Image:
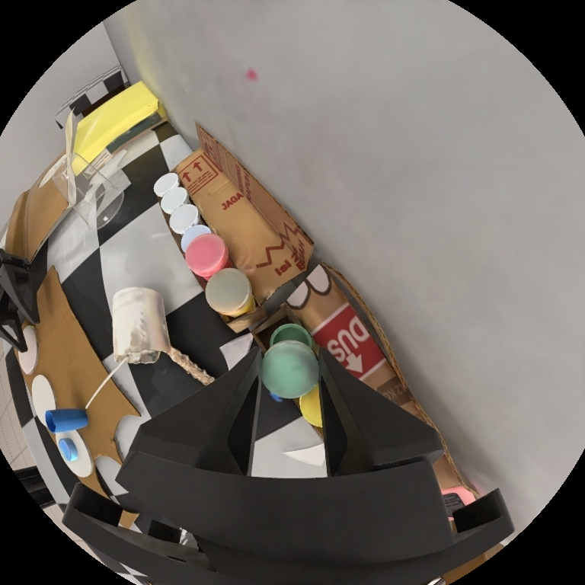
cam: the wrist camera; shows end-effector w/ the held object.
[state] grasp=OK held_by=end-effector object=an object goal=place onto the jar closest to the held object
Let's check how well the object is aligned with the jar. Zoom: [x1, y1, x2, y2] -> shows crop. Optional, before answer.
[220, 290, 360, 430]
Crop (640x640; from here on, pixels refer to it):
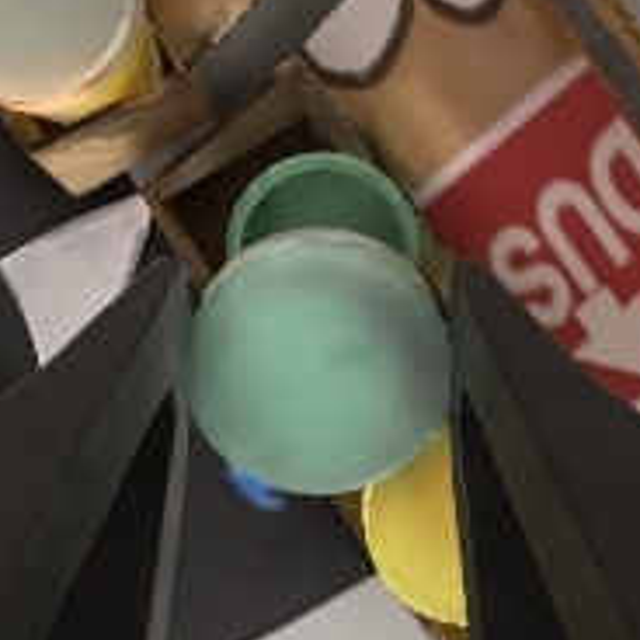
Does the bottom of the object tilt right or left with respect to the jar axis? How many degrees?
0.1° left
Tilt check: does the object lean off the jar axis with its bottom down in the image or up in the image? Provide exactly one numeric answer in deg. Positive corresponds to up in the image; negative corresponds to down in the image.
14.4
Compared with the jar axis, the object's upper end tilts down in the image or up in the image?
Down
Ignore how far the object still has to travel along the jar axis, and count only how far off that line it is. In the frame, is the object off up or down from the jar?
down
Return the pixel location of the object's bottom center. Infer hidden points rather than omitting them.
(319, 351)
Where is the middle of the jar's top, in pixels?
(322, 246)
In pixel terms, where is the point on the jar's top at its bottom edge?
(322, 342)
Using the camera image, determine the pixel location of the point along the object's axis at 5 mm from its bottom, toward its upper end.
(318, 363)
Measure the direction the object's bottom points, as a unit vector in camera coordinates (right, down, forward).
[0.00, 0.04, 1.00]
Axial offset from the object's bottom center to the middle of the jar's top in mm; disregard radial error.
Can't tell exactly when looking along the axis: roughly 7 to 22 mm. A side view would settle it.
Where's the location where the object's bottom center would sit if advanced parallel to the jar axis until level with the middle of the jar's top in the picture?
(319, 349)
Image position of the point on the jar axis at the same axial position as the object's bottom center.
(322, 240)
